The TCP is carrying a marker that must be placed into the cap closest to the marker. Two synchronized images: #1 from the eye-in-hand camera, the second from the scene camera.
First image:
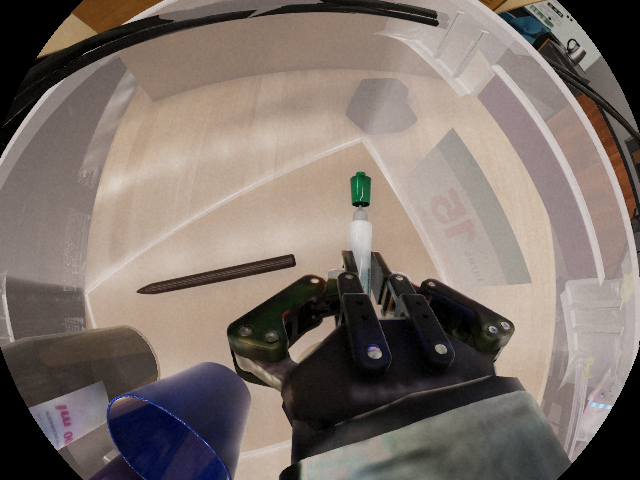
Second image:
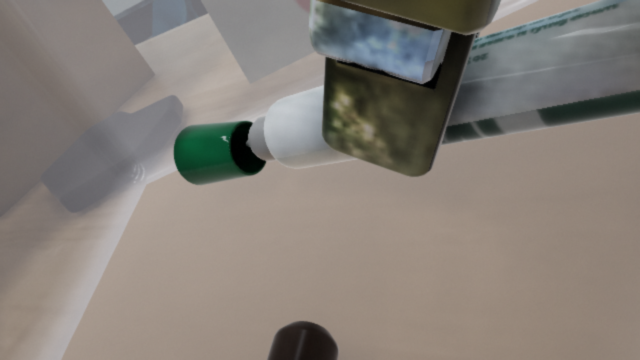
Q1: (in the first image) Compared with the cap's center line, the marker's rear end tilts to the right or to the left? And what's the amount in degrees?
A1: right, 0.4 degrees
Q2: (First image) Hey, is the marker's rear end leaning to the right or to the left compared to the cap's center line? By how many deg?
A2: right, 0.4 degrees
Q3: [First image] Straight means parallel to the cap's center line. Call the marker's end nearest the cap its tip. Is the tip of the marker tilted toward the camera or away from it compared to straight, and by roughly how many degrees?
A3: Away from the camera, 4.2°
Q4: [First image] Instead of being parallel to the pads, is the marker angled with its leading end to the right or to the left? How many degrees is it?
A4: right, 0.2 degrees
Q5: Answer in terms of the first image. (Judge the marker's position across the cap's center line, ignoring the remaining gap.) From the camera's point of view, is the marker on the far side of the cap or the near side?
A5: The near side
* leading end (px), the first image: (360, 205)
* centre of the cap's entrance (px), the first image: (360, 204)
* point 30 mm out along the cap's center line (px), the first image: (360, 241)
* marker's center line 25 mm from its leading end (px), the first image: (360, 235)
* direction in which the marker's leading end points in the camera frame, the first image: [0.06, -0.97, 0.25]
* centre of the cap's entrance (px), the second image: (249, 148)
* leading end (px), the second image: (247, 143)
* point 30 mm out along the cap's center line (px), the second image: (339, 135)
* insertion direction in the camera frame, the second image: [-0.79, 0.05, 0.61]
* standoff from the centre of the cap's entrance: 1 mm
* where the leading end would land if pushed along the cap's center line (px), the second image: (243, 144)
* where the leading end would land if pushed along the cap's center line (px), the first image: (360, 203)
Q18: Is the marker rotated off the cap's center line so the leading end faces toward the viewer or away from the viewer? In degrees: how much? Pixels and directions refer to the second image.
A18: away, 2.7 degrees
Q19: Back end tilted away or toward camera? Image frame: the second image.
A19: toward
